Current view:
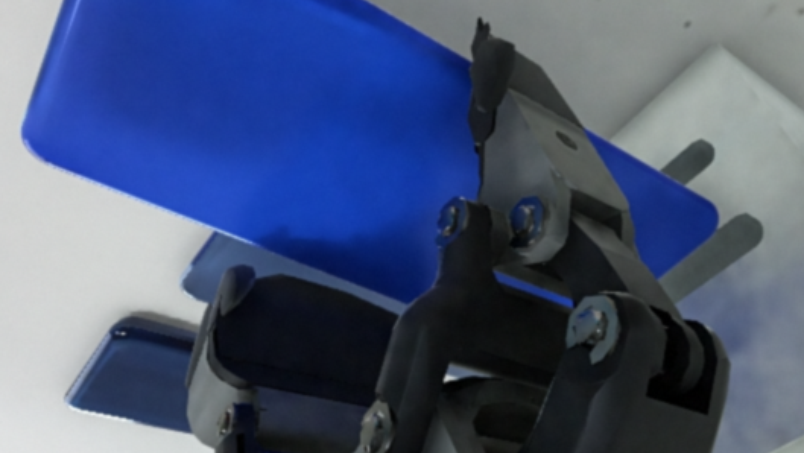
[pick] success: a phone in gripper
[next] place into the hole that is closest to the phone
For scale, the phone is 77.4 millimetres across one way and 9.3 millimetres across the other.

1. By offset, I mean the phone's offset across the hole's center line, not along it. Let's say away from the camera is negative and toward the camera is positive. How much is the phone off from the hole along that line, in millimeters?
-4 mm
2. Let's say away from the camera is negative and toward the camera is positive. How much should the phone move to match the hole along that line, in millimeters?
+4 mm
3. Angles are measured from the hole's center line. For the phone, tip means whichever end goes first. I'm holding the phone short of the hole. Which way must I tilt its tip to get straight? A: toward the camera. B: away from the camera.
B
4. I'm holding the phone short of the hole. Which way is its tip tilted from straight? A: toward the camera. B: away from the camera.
A
